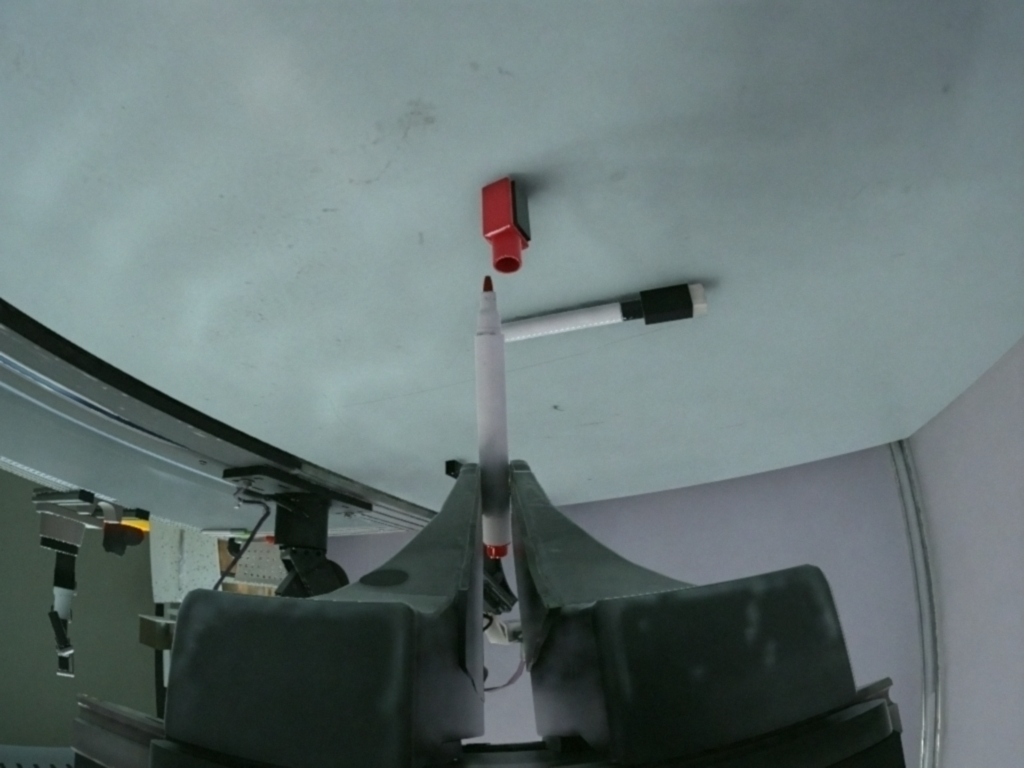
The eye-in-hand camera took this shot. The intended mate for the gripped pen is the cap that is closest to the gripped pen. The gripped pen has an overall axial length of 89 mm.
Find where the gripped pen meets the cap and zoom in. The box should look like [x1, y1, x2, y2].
[430, 210, 590, 370]
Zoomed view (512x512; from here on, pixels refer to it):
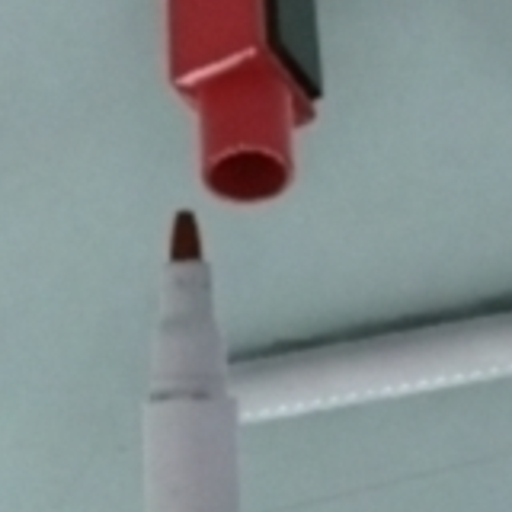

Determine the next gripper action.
Tilt the gripped pen's tail end 30° nearer to the camera, pivoting on its leading end. Shift the gripped pen 6.2 mm to the right. Then push it straight in.
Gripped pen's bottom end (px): (184, 209)
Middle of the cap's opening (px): (247, 175)
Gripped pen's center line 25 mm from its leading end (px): (193, 471)
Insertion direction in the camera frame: [-0.05, -0.90, 0.43]
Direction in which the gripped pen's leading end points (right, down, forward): [-0.03, -1.00, -0.08]
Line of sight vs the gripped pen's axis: 81°
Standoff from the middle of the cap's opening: 3.6 mm
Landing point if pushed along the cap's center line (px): (184, 180)
